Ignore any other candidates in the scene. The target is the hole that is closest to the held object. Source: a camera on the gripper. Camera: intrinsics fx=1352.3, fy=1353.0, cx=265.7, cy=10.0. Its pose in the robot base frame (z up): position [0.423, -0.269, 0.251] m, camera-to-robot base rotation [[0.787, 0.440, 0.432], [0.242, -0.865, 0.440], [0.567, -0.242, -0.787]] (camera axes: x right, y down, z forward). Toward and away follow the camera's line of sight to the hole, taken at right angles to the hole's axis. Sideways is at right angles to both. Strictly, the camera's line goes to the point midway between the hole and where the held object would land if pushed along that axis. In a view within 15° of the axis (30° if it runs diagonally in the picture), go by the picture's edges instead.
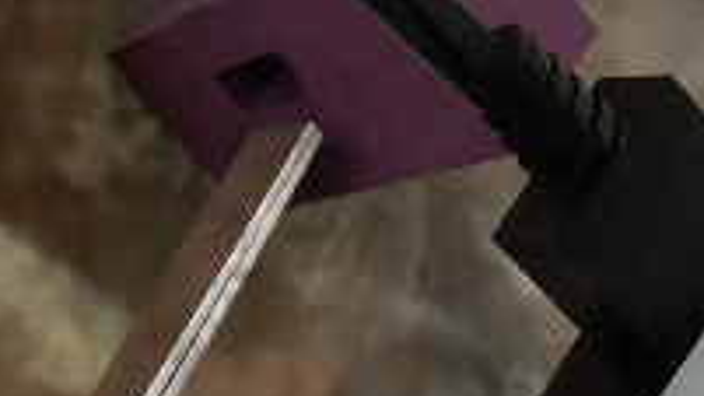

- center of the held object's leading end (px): (288, 131)
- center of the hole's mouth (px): (260, 83)
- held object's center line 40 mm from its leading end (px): (172, 328)
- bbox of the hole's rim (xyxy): [212, 49, 311, 114]
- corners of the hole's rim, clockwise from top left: (212, 75), (276, 49), (311, 91), (245, 114)
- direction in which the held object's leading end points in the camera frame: [0.45, -0.69, 0.57]
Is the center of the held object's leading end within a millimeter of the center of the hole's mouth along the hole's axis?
no
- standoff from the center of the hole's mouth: 6.8 mm
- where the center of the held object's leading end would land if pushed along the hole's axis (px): (309, 105)
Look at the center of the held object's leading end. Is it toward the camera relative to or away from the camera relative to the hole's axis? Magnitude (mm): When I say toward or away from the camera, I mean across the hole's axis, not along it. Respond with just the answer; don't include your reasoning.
toward, 4.6 mm
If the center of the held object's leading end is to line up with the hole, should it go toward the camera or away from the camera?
away
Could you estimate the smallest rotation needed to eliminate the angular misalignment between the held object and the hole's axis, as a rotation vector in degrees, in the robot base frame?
[2, -1, -7]
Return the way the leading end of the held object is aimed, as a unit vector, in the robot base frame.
[0.29, 0.96, -0.03]
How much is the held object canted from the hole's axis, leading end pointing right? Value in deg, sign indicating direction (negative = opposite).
-7
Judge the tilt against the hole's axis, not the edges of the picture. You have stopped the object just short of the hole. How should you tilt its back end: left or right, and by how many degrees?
Left, 7°
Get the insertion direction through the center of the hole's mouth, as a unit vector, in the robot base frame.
[0.41, 0.91, 0.00]
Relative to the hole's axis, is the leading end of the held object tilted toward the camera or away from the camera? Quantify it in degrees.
toward, 1°
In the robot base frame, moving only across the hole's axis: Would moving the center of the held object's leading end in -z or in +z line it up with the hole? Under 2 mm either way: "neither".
-z
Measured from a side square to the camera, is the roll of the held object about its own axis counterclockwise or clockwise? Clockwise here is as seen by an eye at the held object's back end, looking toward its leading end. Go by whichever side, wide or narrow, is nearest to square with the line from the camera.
clockwise
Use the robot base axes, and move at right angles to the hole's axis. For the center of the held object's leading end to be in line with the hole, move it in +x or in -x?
-x
